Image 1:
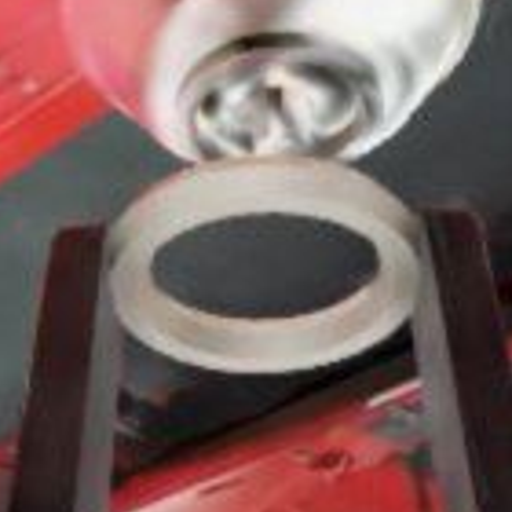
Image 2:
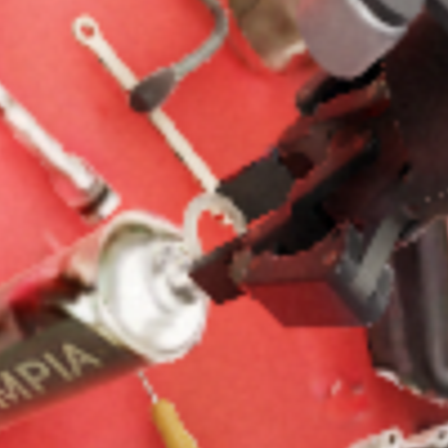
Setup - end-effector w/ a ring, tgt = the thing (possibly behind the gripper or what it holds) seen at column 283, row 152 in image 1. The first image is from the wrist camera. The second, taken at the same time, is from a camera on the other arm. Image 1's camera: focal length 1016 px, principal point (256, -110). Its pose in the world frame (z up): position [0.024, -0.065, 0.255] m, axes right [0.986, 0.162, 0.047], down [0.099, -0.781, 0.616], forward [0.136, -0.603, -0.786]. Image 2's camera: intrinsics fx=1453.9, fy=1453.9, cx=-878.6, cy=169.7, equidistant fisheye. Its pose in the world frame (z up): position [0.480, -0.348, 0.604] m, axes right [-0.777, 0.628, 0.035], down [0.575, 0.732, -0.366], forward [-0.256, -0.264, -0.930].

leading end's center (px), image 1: (264, 251)
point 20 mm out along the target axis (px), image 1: (294, 286)
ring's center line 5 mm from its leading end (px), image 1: (265, 287)
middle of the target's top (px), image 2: (191, 264)
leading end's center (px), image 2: (215, 244)
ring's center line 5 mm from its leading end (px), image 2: (223, 240)
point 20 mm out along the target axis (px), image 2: (222, 247)
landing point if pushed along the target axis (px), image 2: (192, 256)
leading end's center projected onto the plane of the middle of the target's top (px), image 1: (258, 157)
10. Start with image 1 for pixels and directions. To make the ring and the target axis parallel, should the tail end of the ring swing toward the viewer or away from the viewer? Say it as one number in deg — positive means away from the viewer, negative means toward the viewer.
1
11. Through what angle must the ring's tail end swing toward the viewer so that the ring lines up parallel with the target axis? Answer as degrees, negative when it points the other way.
-1
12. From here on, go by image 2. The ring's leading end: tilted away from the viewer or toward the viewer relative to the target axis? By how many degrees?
2 deg toward
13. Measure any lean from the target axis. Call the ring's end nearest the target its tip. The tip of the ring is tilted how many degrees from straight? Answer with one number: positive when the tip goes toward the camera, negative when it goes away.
+2°
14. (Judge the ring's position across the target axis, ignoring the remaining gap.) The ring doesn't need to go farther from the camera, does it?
No, it doesn't.
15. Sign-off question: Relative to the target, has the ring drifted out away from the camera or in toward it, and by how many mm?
Out away from the camera, 2.5 mm
